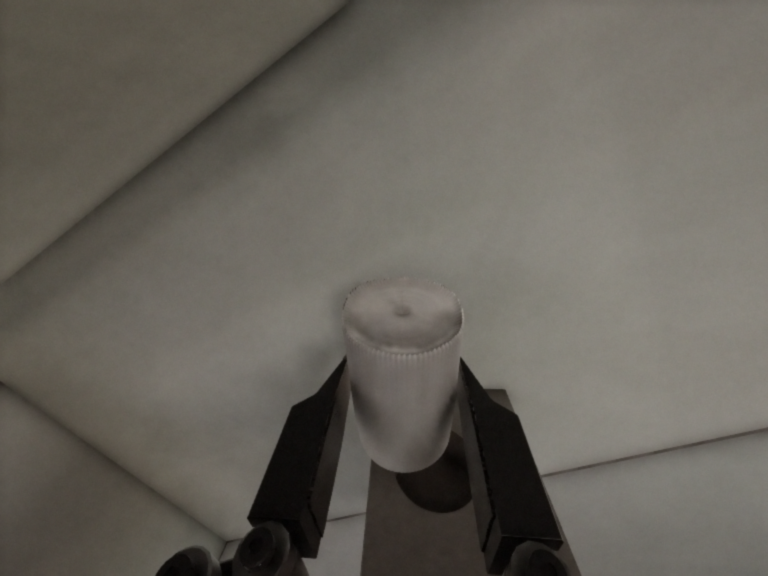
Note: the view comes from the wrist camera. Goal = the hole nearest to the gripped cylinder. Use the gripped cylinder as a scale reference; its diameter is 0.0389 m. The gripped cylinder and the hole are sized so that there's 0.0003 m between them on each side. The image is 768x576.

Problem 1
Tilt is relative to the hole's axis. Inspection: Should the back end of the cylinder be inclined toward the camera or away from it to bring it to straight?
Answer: The back end should be inclined 7.3° away from the camera.

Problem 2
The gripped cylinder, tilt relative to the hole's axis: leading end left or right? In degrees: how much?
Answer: 0.0°
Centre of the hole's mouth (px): (435, 463)
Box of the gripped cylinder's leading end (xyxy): [359, 387, 448, 474]
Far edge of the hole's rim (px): (435, 425)
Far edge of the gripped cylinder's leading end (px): (407, 387)
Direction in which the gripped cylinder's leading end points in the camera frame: [0.05, 0.82, 0.57]
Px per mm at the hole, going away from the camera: 2.2
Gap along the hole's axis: 25.8 mm
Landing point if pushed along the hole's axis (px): (403, 462)
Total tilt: 7.3°
